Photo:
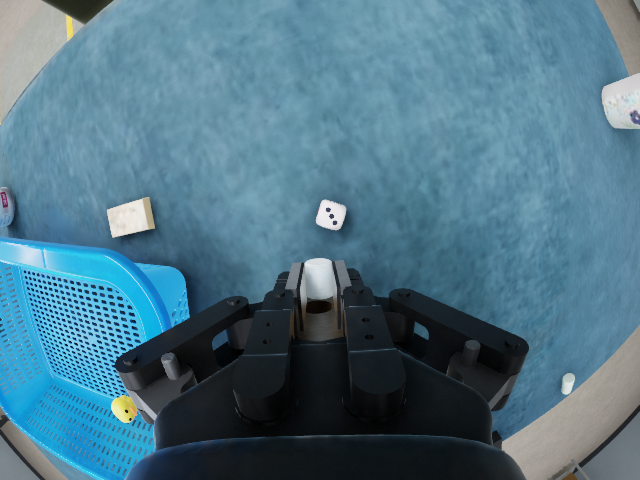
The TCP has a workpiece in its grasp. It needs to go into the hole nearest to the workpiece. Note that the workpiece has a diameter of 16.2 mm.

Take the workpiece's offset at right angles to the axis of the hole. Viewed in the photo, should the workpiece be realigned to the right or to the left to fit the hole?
Left
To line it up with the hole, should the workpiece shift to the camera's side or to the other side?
the other side
